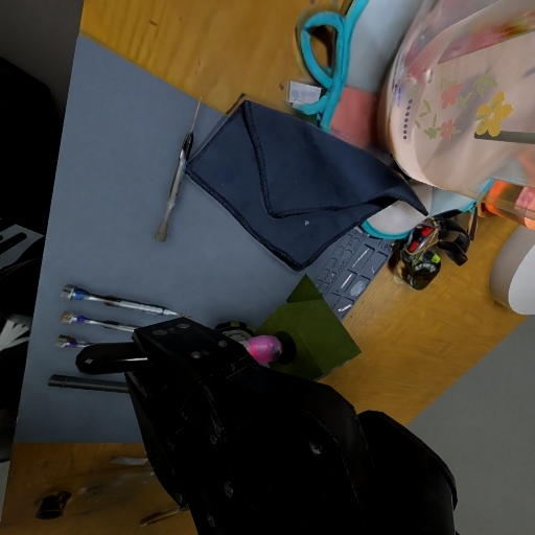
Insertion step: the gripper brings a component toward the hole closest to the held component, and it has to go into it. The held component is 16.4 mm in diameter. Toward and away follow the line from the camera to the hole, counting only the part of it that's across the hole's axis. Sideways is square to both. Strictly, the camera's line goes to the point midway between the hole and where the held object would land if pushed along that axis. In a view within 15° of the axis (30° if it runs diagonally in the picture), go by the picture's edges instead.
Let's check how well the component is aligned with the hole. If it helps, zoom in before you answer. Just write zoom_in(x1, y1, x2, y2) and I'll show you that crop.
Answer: zoom_in(220, 280, 330, 390)
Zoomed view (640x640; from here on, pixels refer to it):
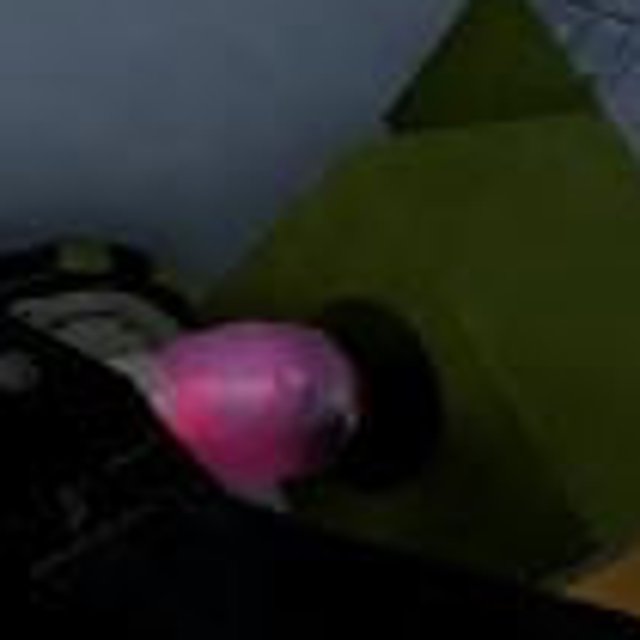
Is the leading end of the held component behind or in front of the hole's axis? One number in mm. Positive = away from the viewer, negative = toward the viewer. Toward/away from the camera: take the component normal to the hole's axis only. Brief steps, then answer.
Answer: Leading end at [341, 395], hole at [364, 394]
Gap along the axis ≈ 3.2 mm
Pushed straight in, it lands at [360, 389]
Its miss has a component of 2.9 px away from the viewer
Scale that way ≈ 6.46 px/mm
Offset = 2.9 / 6.46 = 0.4 mm
=> 0.4
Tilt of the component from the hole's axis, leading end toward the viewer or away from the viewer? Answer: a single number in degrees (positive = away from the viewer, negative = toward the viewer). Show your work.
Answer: If it were straight, the component would be seen about 43° from end-on
It's seen about 49° from end-on
Its back end leans 49 - 43 = 6° away from the viewer, so its leading end points toward the viewer
=> -6
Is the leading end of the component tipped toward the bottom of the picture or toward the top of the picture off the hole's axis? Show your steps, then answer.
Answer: Leading end at [341, 395]
20 mm back along its center line: [196, 404]
If it were straight, that would be at [213, 436]
The difference has a component of 36.6 px toward the top of the picture
At about 10.17 px/mm, that's 36.6 / 10.17 = 3.6 mm
Its back end leans asin(3.6 / 20) = 10° that way, so its leading end points toward the bottom of the picture
=> Down
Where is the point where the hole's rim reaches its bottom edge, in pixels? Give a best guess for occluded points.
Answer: [396, 495]
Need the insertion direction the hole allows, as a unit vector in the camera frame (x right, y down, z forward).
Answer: [0.69, 0.03, 0.72]
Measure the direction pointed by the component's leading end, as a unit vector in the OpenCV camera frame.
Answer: [0.79, 0.15, 0.60]
